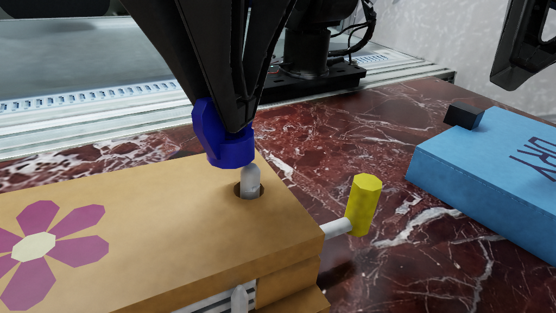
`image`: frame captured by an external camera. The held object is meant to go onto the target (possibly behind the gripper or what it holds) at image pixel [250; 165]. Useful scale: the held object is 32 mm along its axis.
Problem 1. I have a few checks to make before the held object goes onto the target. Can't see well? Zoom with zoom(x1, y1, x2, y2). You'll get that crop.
zoom(190, 110, 290, 210)
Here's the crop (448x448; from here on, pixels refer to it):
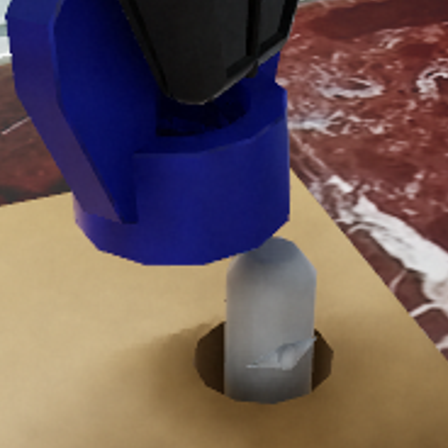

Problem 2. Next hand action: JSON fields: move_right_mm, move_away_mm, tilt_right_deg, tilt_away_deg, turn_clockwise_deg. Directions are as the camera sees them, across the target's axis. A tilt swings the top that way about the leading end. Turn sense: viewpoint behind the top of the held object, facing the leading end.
{"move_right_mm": 8.7, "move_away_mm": -3.5, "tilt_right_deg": 3, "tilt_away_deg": -3, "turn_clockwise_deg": 0}

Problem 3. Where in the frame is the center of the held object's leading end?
[185, 211]

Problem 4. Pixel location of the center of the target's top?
[272, 249]

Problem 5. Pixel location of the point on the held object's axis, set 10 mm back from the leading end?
[178, 123]

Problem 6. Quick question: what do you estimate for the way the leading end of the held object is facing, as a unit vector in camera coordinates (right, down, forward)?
[-0.01, 0.86, 0.52]

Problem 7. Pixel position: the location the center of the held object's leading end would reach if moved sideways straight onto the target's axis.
[272, 231]

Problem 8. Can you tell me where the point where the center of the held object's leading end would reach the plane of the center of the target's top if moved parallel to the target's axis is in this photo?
[185, 229]

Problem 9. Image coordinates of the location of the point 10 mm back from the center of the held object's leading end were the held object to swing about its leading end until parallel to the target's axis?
[184, 125]
